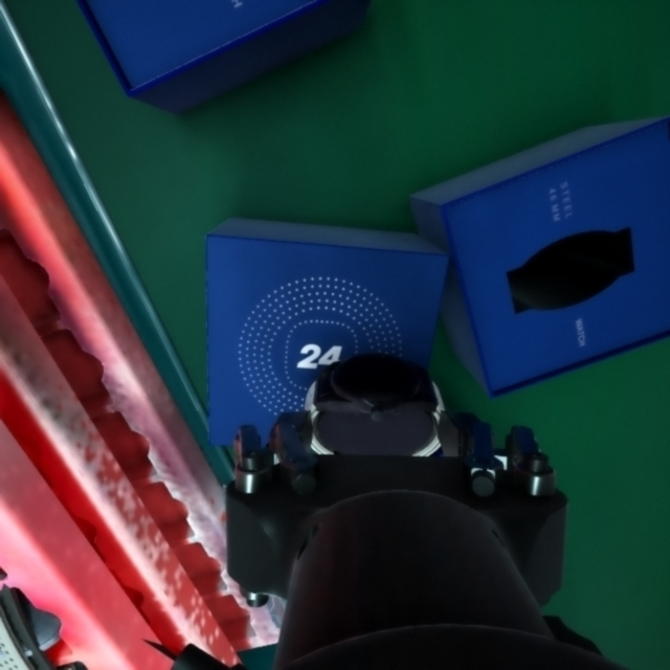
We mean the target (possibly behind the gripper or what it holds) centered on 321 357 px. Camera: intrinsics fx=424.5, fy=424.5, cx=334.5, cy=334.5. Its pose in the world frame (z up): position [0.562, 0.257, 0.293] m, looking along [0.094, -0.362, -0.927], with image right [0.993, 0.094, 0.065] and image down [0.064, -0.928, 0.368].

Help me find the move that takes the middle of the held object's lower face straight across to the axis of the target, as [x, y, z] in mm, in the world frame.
[-27.3, -5.6, 0.0]
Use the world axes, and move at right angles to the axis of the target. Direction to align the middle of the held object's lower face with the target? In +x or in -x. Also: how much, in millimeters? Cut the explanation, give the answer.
27 mm -x
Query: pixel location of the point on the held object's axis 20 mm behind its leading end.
(374, 378)
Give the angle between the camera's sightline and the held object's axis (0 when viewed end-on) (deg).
32
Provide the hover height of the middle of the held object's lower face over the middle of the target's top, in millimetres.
9
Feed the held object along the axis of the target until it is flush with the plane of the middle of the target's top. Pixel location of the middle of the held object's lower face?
(370, 350)
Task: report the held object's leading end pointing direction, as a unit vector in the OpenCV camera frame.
[0.03, -0.48, 0.88]
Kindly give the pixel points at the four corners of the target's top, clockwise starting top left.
(204, 233), (451, 254), (412, 453), (208, 446)
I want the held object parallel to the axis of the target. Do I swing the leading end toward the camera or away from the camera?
Away
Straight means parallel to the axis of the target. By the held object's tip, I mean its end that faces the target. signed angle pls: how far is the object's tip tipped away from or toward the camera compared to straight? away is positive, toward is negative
-6°
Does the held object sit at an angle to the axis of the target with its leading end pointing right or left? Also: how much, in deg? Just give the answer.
7° right
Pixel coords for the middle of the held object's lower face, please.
(372, 357)
